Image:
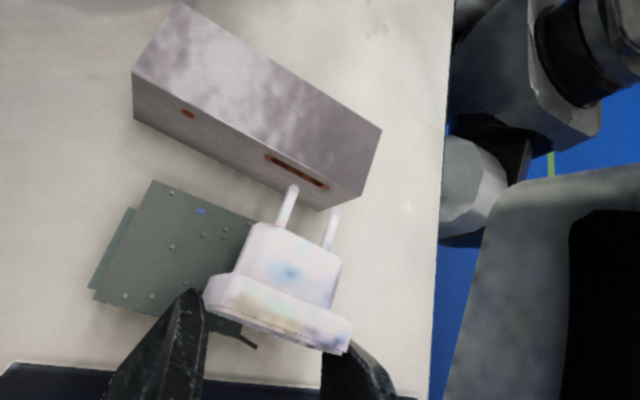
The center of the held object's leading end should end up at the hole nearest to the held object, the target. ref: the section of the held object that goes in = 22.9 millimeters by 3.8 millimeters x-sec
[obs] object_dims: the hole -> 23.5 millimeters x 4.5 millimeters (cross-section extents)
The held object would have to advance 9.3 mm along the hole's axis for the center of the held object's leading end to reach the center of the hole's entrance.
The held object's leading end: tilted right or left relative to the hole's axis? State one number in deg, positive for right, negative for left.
-1
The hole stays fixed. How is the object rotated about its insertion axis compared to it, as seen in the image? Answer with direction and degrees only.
clockwise 4 degrees
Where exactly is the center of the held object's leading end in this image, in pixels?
(316, 197)
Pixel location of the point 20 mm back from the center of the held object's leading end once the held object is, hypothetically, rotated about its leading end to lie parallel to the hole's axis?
(297, 248)
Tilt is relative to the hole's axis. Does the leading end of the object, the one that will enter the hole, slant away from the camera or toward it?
away
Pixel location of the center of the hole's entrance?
(297, 172)
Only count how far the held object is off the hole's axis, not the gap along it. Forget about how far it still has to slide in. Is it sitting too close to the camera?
Yes
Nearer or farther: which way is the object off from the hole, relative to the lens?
Nearer
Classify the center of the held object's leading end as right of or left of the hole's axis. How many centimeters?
1.02 cm right
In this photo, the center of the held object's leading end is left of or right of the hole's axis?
Right
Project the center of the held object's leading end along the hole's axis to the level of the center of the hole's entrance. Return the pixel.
(324, 176)
